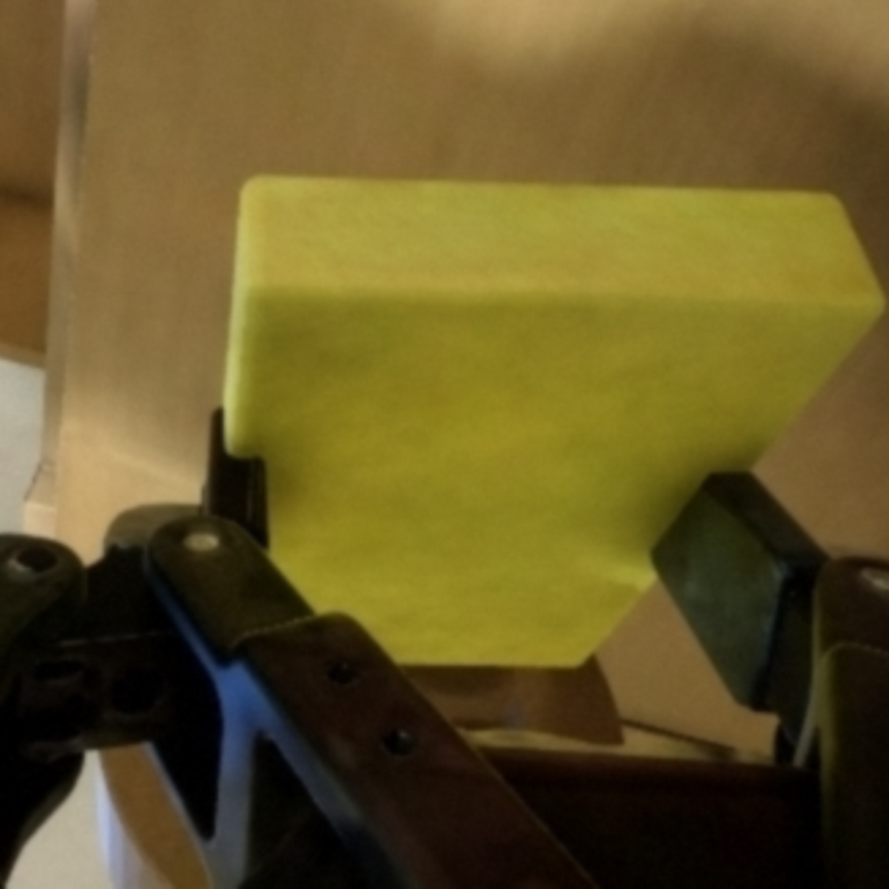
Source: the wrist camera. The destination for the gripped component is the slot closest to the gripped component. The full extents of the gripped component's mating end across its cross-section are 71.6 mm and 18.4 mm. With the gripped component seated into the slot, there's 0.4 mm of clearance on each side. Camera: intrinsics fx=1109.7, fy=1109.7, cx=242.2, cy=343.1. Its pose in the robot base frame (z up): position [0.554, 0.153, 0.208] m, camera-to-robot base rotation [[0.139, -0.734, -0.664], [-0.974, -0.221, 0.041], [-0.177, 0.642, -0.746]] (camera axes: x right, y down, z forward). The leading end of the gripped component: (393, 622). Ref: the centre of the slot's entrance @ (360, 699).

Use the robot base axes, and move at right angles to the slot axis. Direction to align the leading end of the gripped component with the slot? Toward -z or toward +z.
-z
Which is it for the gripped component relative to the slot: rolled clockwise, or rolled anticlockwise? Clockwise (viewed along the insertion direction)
Anticlockwise
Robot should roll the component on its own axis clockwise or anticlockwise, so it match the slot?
clockwise
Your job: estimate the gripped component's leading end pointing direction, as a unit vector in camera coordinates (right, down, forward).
[-0.05, 0.59, 0.81]
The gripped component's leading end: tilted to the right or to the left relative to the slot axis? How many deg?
Left, 3°
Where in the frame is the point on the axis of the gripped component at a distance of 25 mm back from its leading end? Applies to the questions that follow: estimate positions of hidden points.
(416, 567)
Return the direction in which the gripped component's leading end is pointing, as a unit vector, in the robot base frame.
[-0.98, -0.05, -0.22]
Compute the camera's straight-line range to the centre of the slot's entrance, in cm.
26.3 cm
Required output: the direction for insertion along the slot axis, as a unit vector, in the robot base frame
[-1.00, -0.07, 0.00]
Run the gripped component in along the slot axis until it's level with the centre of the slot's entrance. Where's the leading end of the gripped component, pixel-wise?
(363, 734)
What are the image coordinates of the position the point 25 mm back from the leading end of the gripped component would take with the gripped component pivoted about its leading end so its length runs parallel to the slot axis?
(415, 541)
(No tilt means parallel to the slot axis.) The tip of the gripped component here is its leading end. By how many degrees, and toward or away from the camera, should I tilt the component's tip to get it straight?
12 degrees, toward the camera.
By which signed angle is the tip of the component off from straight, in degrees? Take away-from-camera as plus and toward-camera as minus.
+12°
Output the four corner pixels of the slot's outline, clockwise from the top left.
(211, 631), (521, 695), (521, 773), (193, 703)
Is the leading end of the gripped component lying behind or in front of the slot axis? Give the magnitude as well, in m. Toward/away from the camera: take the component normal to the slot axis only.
In front, 0.0080 m
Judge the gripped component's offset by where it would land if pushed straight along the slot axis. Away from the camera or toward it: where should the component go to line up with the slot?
Away from it
